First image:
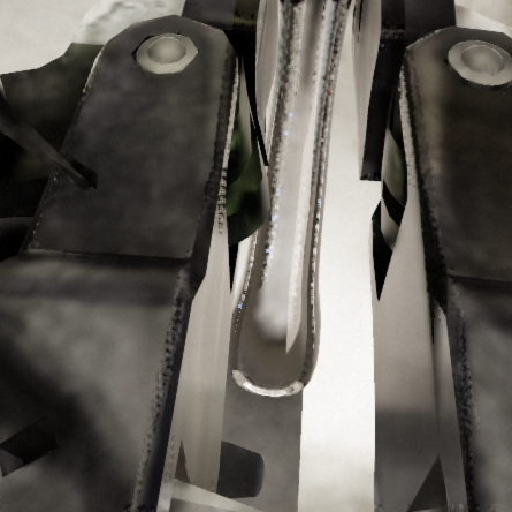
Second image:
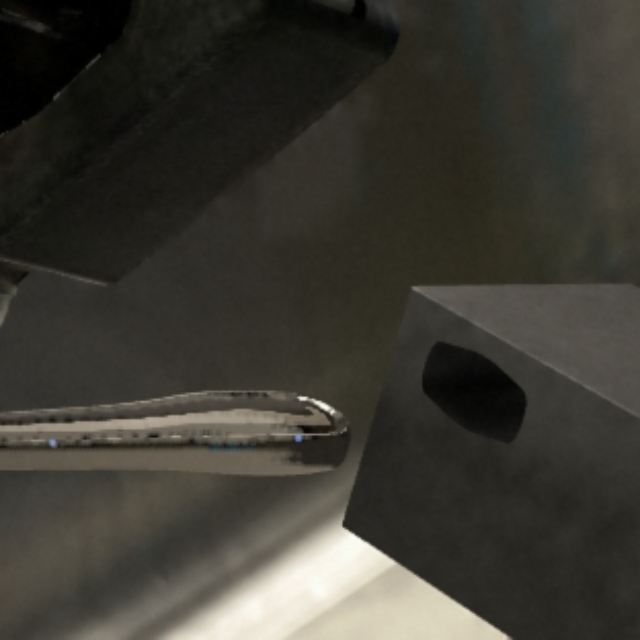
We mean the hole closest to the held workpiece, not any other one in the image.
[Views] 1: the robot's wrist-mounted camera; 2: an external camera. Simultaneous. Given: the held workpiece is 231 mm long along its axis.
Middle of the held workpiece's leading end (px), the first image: (267, 383)
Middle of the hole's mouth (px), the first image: (214, 467)
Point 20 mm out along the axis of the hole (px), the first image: (217, 421)
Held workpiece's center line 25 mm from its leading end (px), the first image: (275, 316)
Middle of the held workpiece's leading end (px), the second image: (332, 429)
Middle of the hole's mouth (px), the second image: (473, 391)
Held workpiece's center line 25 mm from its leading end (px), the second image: (223, 433)
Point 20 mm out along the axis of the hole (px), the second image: (391, 395)
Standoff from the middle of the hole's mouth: 20.3 mm
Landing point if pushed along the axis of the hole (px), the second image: (415, 424)
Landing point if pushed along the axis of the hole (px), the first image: (261, 430)
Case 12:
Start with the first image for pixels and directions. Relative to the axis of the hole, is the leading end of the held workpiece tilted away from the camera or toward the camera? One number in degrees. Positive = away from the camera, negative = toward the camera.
1.3
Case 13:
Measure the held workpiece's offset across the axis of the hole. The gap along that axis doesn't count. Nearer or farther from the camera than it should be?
farther
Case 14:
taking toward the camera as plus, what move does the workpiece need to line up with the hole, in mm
+10.5 mm
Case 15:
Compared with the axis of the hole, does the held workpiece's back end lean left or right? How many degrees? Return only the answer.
0.3° left
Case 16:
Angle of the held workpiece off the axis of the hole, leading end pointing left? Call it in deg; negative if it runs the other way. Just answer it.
-0.3
